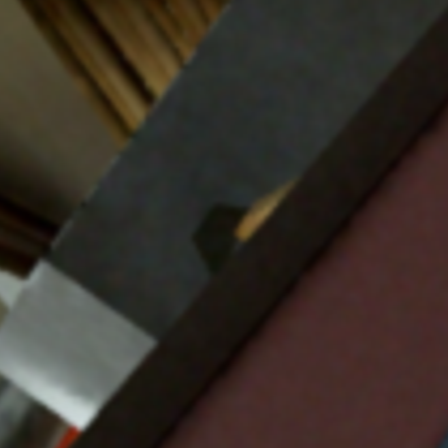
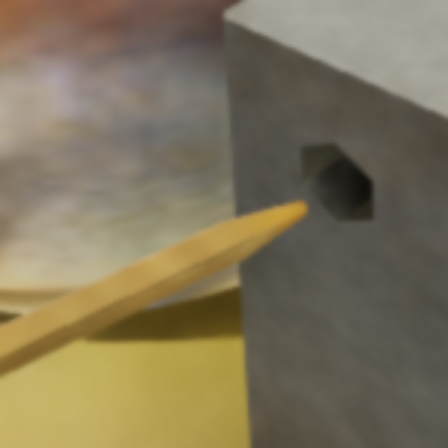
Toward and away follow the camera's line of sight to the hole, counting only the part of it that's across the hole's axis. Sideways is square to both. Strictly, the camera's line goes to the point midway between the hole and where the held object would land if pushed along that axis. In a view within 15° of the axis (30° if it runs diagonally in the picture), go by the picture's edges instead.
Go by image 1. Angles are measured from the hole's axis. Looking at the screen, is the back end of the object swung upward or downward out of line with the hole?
downward
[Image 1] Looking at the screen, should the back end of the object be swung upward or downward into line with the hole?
upward
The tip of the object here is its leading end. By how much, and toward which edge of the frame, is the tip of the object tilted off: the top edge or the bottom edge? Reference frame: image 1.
7.8° toward the top edge
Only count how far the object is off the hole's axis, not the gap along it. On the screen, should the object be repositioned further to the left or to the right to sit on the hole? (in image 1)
It should be repositioned further to the right.
